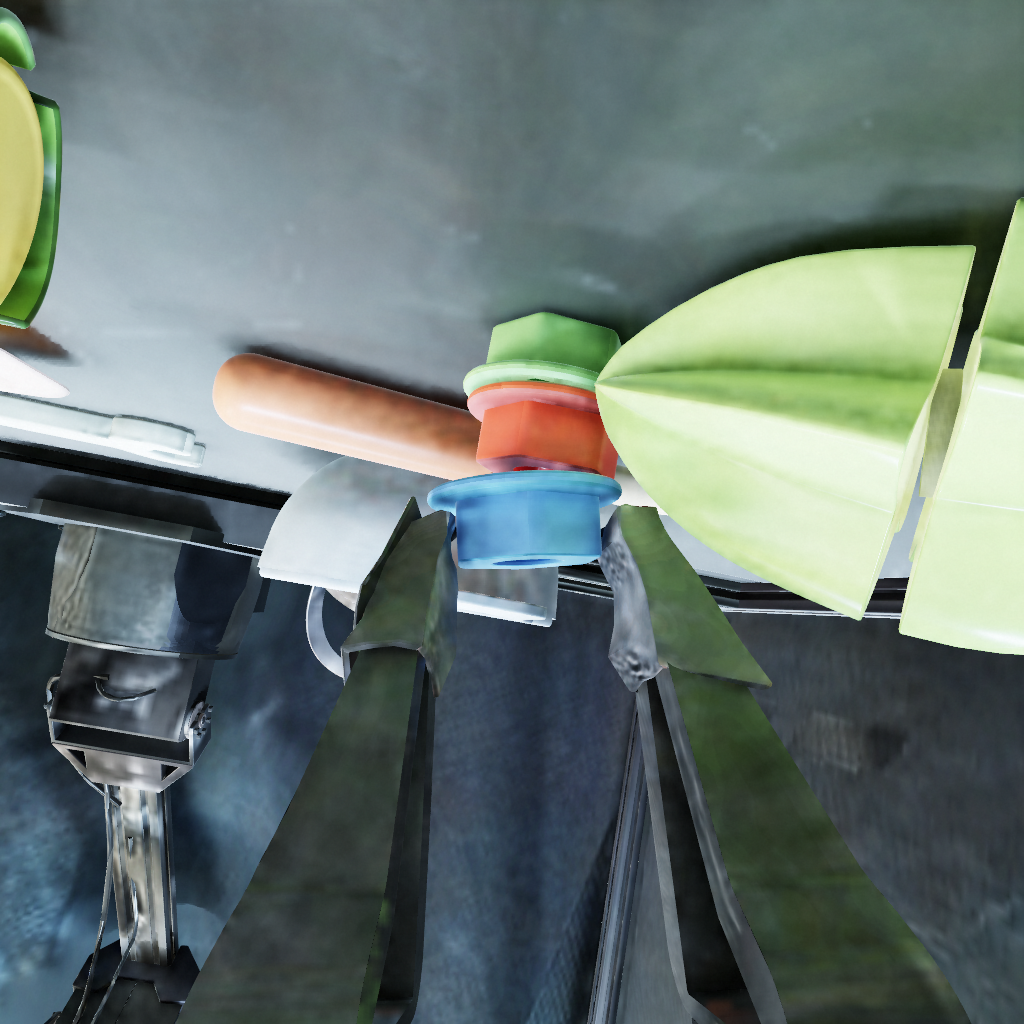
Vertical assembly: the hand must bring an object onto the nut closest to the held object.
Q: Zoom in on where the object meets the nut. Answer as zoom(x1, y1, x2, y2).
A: zoom(310, 280, 660, 630)
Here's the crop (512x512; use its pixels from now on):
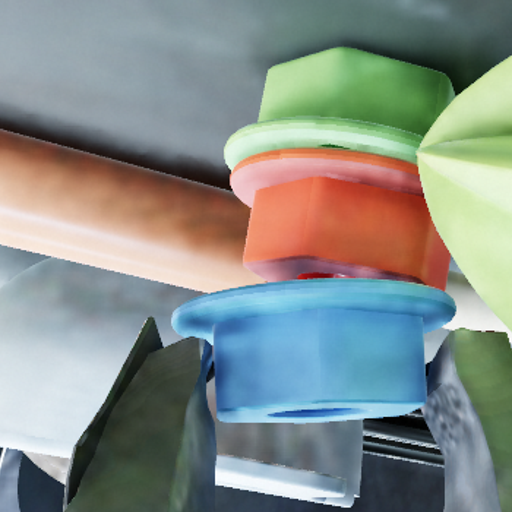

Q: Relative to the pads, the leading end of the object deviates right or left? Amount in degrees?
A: right, 1°

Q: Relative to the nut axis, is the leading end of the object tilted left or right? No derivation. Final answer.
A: left

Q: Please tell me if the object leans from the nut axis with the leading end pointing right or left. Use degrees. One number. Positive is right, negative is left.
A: -12

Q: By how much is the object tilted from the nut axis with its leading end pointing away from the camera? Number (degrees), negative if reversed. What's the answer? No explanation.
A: +1

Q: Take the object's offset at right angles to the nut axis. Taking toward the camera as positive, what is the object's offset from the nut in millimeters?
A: 9.3 mm

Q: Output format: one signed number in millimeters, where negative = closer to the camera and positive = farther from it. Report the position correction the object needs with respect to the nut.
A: 9.3
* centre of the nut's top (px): (343,286)
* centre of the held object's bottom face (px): (313,307)
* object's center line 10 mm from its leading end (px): (316,388)
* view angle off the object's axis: 79°
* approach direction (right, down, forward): [0.17, -0.97, 0.15]
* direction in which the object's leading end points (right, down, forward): [-0.04, -0.99, 0.16]
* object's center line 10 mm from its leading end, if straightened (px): (299,387)
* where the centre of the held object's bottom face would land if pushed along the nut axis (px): (320,266)
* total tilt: 12°
